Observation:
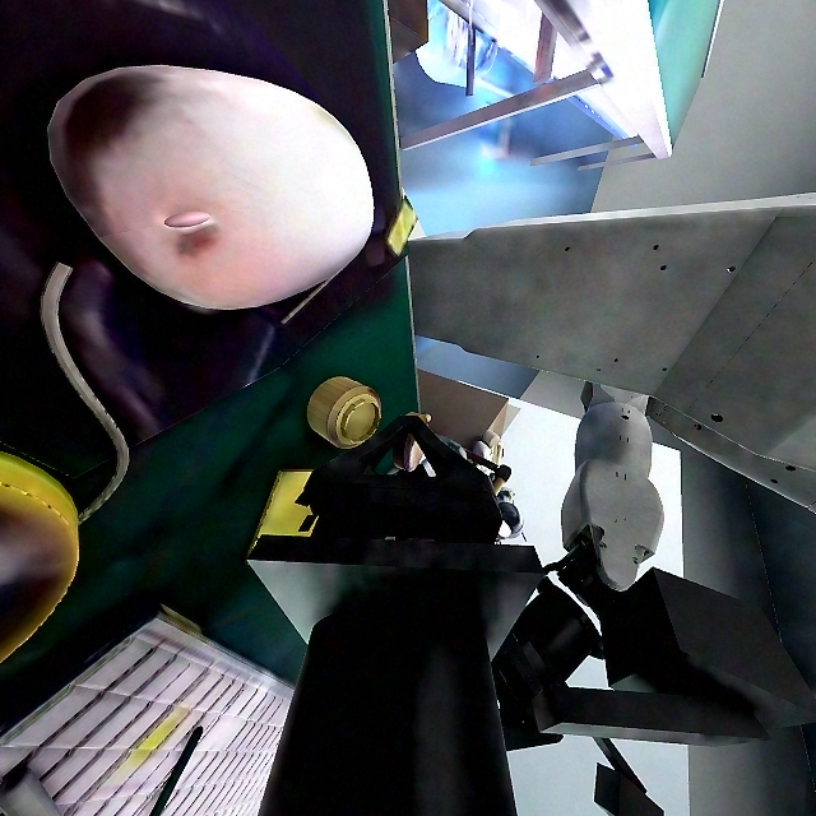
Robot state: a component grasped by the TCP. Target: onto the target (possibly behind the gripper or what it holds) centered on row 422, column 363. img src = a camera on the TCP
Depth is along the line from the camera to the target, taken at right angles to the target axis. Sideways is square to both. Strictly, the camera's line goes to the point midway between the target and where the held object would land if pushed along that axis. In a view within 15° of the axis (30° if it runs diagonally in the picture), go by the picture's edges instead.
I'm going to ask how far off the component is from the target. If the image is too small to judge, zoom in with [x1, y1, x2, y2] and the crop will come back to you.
[300, 370, 430, 500]
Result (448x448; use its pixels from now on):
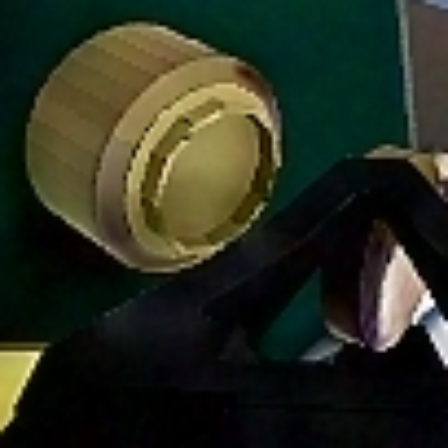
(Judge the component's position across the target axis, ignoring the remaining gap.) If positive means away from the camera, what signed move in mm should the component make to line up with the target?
-13.4 mm
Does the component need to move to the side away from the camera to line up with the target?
No
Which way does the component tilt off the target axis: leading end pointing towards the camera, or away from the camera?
Towards
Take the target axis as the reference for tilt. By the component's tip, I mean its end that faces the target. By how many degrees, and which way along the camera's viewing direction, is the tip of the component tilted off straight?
6° toward the camera
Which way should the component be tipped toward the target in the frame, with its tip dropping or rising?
rising
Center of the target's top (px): (221, 182)
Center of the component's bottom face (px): (368, 241)
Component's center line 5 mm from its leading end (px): (390, 247)
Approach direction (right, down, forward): [-0.76, -0.34, 0.54]
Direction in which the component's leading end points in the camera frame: [-0.89, -0.18, 0.42]
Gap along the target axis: 30.7 mm
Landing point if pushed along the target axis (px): (265, 184)
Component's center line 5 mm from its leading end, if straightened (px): (387, 251)
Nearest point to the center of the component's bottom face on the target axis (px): (328, 242)
